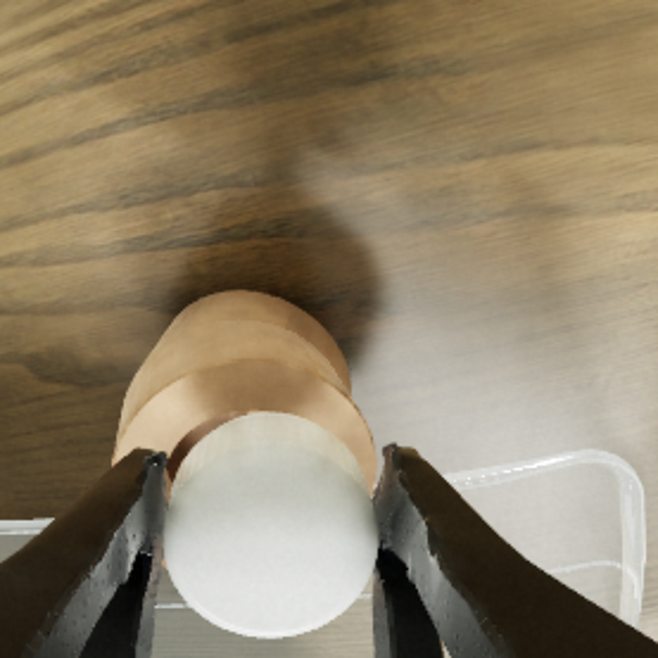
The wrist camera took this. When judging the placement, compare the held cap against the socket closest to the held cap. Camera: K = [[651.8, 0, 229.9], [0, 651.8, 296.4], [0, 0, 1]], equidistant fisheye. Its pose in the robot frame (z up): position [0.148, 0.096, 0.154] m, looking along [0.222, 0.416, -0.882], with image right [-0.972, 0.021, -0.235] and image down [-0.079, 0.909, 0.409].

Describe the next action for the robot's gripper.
Tilt the held cap's tail end 4 degrees right and 13 degrees away from the camera, pivoting on its leading end. Shift the held cap 3.6 mm left and 6.4 mm away from the camera. Then slide it straight in.
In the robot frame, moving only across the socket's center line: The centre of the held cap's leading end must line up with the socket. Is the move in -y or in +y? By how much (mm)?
+y, 6.8 mm
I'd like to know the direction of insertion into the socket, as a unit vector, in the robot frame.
[0.30, 0.18, -0.94]
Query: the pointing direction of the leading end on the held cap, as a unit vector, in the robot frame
[0.18, 0.37, -0.91]
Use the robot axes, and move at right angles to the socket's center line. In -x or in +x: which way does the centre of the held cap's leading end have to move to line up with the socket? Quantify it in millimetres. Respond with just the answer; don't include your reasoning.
+x, 2.0 mm
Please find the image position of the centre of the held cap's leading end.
(269, 496)
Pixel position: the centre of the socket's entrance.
(246, 485)
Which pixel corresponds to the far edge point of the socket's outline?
(260, 550)
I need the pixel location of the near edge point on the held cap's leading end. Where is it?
(253, 412)
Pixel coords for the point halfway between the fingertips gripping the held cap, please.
(270, 479)
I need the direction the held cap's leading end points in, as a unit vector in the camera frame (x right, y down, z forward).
[0.04, -0.05, 1.00]
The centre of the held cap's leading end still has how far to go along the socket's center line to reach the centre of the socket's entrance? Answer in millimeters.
15.5 mm
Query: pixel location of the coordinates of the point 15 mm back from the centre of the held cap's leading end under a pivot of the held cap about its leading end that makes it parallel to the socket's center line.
(282, 550)
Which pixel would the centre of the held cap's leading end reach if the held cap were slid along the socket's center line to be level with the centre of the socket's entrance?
(258, 452)
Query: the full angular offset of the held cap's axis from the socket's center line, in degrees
13 degrees
